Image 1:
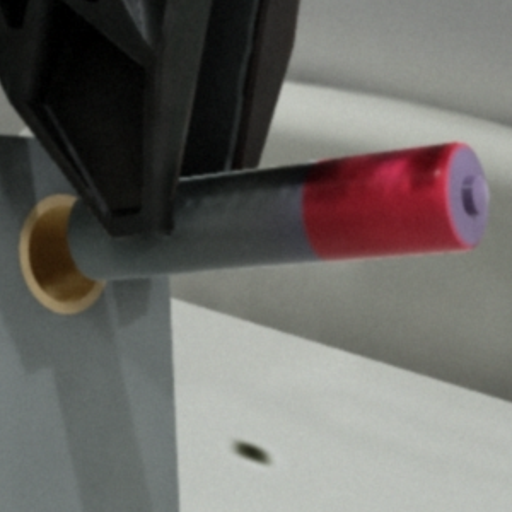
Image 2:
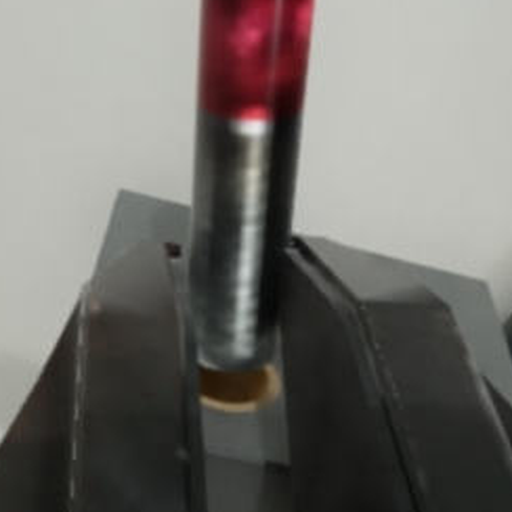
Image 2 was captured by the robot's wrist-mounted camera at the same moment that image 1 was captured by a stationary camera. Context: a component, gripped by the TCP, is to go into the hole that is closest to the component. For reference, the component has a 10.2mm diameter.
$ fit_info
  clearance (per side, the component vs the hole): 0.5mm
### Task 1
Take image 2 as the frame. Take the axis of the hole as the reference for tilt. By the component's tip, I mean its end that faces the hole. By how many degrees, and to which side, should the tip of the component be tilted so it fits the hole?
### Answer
12° to the left
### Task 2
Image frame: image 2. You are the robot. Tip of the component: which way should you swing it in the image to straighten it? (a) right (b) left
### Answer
b
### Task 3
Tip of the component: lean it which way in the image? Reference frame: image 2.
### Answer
Left
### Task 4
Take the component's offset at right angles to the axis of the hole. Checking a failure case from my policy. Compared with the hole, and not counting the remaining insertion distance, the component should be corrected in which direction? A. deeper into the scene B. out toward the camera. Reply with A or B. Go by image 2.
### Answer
A
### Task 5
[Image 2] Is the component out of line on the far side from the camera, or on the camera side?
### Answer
On the camera side, 1.6 mm.
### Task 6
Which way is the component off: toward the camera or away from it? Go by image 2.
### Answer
Toward the camera, 1.6 mm.
